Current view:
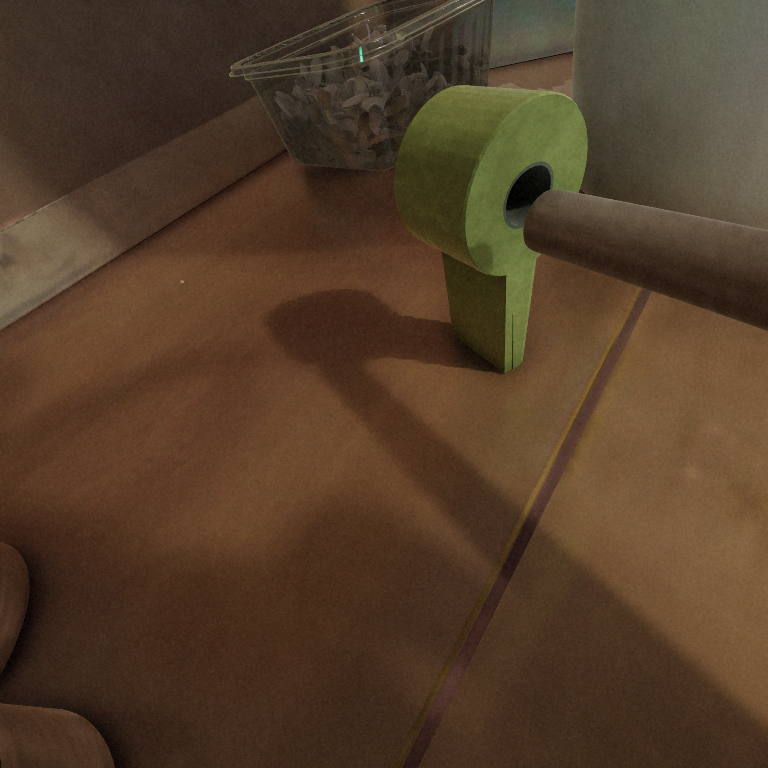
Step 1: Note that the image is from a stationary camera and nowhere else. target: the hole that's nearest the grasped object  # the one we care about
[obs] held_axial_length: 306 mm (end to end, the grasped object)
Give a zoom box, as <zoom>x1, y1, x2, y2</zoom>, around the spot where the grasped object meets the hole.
<zoom>428, 80, 768, 420</zoom>
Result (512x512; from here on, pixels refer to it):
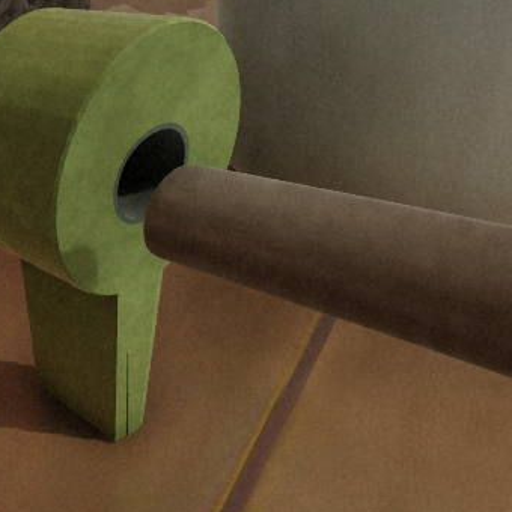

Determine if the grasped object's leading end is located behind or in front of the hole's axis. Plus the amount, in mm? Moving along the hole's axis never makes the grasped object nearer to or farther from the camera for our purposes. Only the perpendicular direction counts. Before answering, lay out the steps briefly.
Leading end at (162, 208), hole at (151, 175)
Gap along the axis ≈ 10.4 mm
Pushed straight in, it lands at (105, 188)
Its miss has a component of 37.6 px toward the viewer
Scale that way ≈ 4.37 px/mm
Offset = 37.6 / 4.37 = 8.6 mm
Final answer: 8.6 mm in front

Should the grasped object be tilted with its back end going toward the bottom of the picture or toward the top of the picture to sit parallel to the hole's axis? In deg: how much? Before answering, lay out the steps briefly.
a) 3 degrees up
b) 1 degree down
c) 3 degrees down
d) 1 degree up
Leading end at (162, 208)
20 mm back along its center line: (315, 248)
If it were straight, that would be at (306, 258)
The difference has a component of 12.4 px toward the top of the picture
At about 10.64 px/mm, that's 12.4 / 10.64 = 1.2 mm
Its back end leans asin(1.2 / 20) = 3° that way, so its leading end points toward the bottom of the picture
Final answer: c

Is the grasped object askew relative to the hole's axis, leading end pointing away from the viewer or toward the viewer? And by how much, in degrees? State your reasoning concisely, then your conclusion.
If it were straight, the grasped object would be seen about 54° from end-on
It's seen about 57° from end-on
Its back end leans 57 - 54 = 3° away from the viewer, so its leading end points toward the viewer
Final answer: 3 degrees toward
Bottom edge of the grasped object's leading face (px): (146, 250)
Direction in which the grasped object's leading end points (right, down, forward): [-0.58, -0.50, 0.65]
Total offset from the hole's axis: 9.3 mm
